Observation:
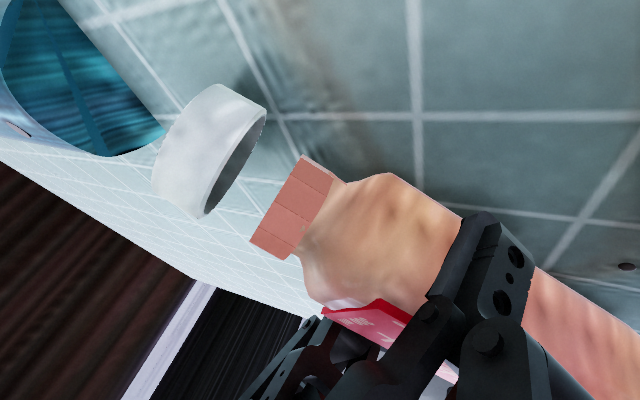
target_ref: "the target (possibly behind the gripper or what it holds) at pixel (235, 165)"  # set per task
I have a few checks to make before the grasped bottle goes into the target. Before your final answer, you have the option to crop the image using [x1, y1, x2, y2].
[140, 40, 470, 370]
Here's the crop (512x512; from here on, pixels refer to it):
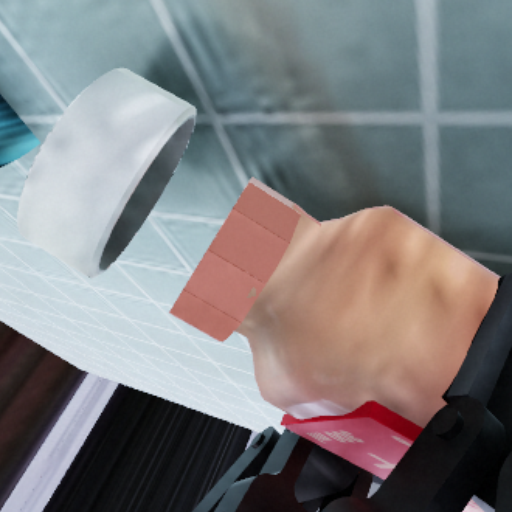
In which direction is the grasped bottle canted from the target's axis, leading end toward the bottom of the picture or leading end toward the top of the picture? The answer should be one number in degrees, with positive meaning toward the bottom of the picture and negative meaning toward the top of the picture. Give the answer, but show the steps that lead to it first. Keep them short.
Leading end at [209, 244]
50 mm back along its center line: [387, 349]
If it were straight, that would be at [386, 346]
The difference has a component of 1.9 px toward the bottom of the picture
At about 4.07 px/mm, that's 1.9 / 4.07 = 0.5 mm
Its rear end leans asin(0.5 / 50) = 1° that way, so its leading end points toward the top of the picture
Answer: -1
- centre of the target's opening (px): [148, 194]
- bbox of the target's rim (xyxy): [98, 118, 193, 270]
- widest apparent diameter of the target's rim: 177 px
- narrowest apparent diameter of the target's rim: 27 px
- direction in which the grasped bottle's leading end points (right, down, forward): [-0.84, -0.51, -0.15]
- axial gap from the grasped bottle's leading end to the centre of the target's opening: 16.6 mm
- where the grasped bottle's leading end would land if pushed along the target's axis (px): [144, 206]
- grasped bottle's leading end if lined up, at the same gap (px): [216, 234]
